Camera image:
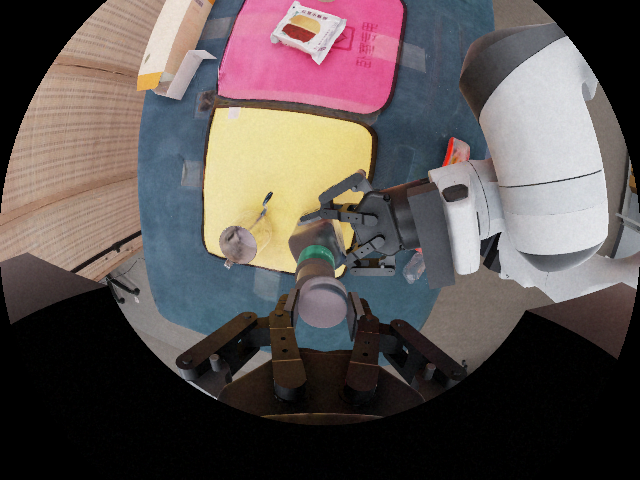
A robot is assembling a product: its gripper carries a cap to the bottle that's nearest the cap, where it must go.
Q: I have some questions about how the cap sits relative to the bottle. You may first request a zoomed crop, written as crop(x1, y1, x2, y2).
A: crop(280, 250, 390, 360)
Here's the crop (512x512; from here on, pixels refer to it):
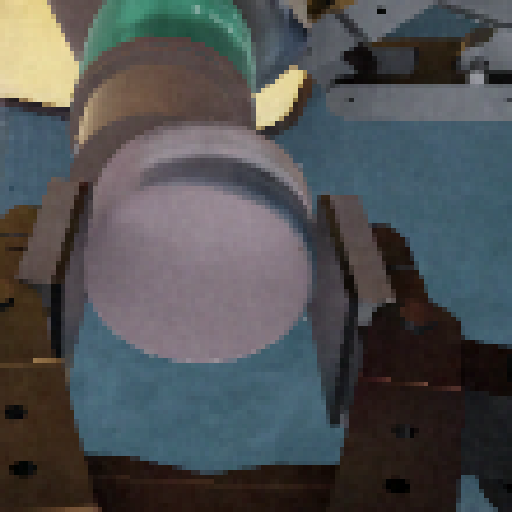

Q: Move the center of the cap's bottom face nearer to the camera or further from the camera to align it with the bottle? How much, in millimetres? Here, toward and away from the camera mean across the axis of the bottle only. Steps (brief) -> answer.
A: Leading end at [201, 213], bottle at [155, 188]
Gap along the axis ≈ 3.3 mm
Pushed straight on, it lands at [202, 202]
Its miss has a component of 9.8 px further from the camera
Scale that way ≈ 4.48 px/mm
Offset = 9.8 / 4.48 = 2.2 mm
Answer: 2.2 mm nearer

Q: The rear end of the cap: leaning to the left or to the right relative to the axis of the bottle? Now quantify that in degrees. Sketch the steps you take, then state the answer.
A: Leading end at [201, 213]
20 mm back along its center line: [199, 281]
If it were straight, that would be at [197, 283]
The difference has a component of 2.1 px to the right
At about 6.13 px/mm, that's 2.1 / 6.13 = 0.3 mm
Its rear end leans asin(0.3 / 20) = 1° that way, so its leading end points to the left
Answer: 1° right

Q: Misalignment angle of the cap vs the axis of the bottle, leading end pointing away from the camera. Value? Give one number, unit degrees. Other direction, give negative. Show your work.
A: Leading end at [201, 213]
20 mm back along its center line: [199, 281]
If it were straight, that would be at [197, 283]
The difference has a component of 2.2 px nearer to the camera
At about 4.65 px/mm, that's 2.2 / 4.65 = 0.5 mm
Its rear end leans asin(0.5 / 20) = 1° that way, so its leading end points further from the camera
Answer: 1
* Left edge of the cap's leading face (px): [92, 204]
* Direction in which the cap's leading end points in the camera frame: [0.03, -0.34, 0.94]
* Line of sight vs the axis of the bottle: 35°
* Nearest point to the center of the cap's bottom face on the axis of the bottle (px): [154, 199]
